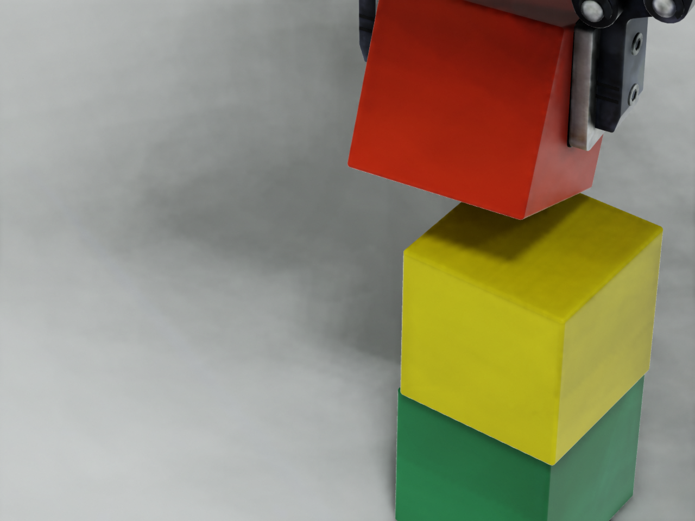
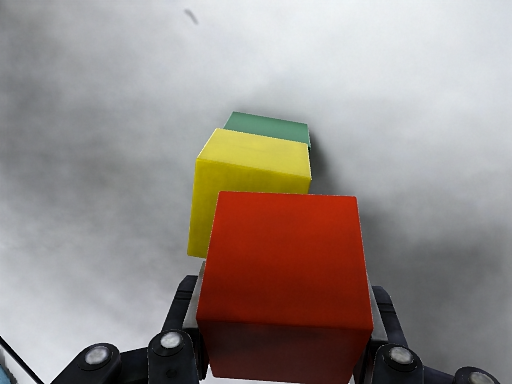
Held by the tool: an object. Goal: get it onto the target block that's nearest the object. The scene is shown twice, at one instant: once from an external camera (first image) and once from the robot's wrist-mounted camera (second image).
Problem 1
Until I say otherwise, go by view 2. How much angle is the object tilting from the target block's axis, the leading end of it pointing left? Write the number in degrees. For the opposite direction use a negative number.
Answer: 3
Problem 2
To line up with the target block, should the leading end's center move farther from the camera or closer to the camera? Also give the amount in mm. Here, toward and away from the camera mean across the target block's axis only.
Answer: Farther, 4.2 mm
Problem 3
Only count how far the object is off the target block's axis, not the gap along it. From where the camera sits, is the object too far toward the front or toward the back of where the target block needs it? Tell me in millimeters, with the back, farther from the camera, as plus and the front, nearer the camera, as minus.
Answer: -4.2 mm
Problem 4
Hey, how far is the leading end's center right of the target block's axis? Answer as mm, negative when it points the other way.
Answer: 17.2
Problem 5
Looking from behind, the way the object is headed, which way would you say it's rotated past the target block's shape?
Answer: Counterclockwise.
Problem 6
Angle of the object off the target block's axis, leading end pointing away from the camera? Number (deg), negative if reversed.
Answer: -23
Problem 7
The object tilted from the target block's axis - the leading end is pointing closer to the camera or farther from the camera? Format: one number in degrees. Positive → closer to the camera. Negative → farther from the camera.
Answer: 23
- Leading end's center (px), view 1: [471, 178]
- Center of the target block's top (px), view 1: [534, 237]
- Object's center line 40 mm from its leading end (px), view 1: [502, 28]
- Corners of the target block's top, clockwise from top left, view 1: [400, 249], [507, 160], [665, 226], [563, 322]
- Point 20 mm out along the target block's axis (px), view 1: [537, 175]
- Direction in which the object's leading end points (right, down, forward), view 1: [-0.18, 0.94, 0.29]
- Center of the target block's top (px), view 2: [245, 219]
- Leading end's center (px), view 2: [284, 233]
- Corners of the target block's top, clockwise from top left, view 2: [195, 157], [312, 178], [290, 274], [185, 256]
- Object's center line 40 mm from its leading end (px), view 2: [281, 329]
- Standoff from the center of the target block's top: 14.6 mm
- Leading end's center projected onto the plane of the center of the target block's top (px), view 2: [285, 216]
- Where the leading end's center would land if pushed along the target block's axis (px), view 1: [469, 223]
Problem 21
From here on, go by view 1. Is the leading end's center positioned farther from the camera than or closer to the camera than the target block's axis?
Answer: Farther
